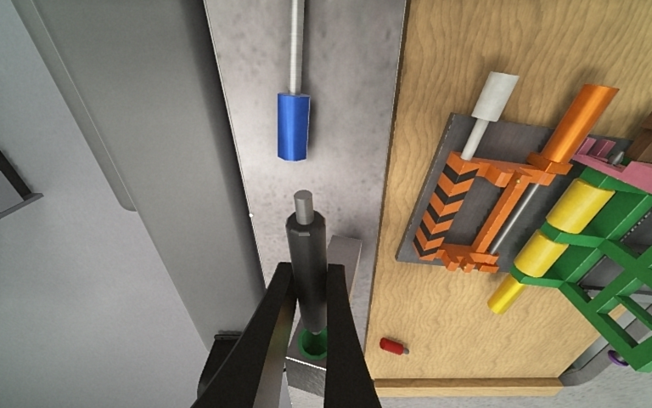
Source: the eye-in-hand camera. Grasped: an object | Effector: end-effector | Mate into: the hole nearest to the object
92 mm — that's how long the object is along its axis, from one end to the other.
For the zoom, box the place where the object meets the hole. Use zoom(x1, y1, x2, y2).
zoom(270, 250, 400, 380)
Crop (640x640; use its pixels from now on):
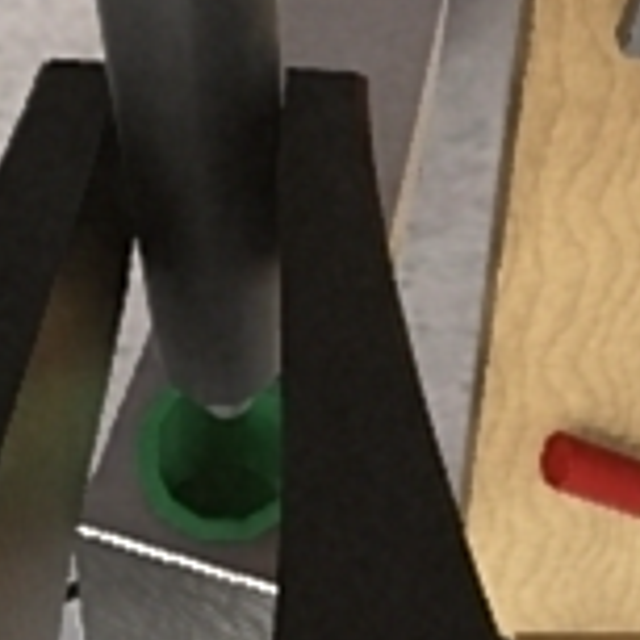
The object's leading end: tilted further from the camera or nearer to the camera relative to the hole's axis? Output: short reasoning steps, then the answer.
If it were straight, the object would be seen about 31° from end-on
It's seen about 25° from end-on
Its back end leans 31 - 25 = 6° nearer to the camera, so its leading end points further from the camera
=> Further
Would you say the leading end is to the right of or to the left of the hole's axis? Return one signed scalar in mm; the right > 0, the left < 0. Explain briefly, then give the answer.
Leading end at [228, 390], hole at [225, 446]
Gap along the axis ≈ 14.8 mm
Pushed straight in, it lands at [227, 462]
Its miss has a component of 1.7 px to the right
Scale that way ≈ 8.38 px/mm
Offset = 1.7 / 8.38 = 0.2 mm
=> 0.2
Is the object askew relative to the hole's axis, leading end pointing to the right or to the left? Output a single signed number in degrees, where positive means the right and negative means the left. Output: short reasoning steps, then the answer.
Leading end at [228, 390]
50 mm back along its center line: [201, 119]
If it were straight, that would be at [232, 71]
The difference has a component of 30.0 px to the left
At about 11.31 px/mm, that's 30.0 / 11.31 = 2.7 mm
Its back end leans asin(2.7 / 50) = 3° that way, so its leading end points to the right
=> 3
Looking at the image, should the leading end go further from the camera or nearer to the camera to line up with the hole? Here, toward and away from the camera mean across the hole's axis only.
Further
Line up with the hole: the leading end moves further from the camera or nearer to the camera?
Further
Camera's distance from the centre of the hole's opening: 16.6 cm
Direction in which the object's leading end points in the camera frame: [0.02, 0.79, 0.62]
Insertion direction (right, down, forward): [-0.03, 0.85, 0.53]
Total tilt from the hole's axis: 7°
